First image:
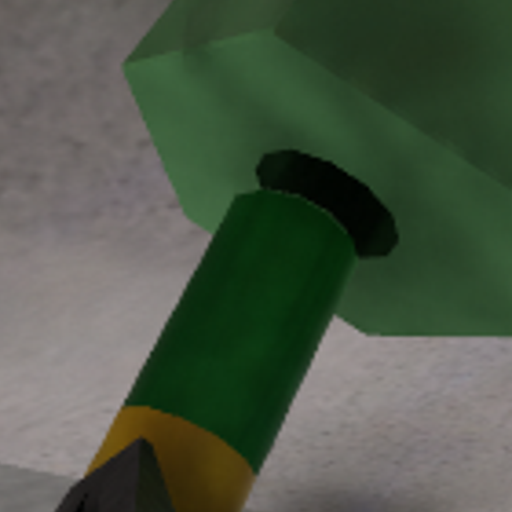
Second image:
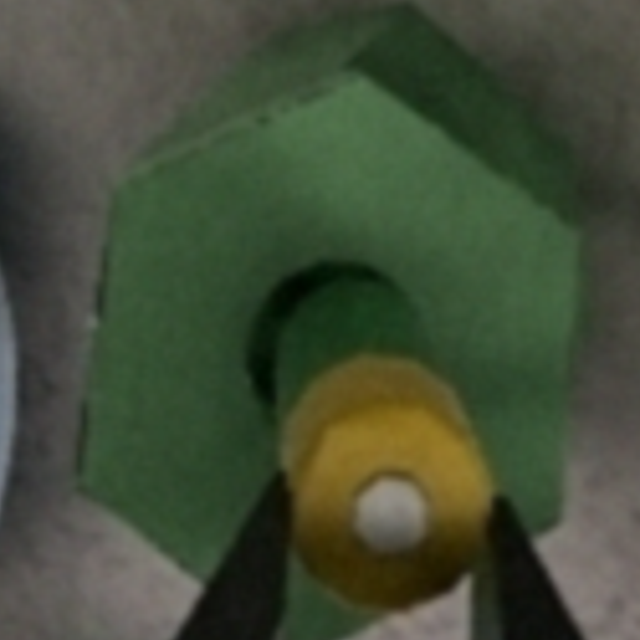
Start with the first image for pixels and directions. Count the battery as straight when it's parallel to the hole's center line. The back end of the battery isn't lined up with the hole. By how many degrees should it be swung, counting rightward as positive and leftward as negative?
-5°

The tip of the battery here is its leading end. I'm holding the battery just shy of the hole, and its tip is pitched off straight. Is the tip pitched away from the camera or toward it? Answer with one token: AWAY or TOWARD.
AWAY

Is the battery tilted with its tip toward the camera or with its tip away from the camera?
It's tilted 4° with its tip away from the camera.

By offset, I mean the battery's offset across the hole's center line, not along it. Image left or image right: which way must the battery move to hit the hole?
Image right
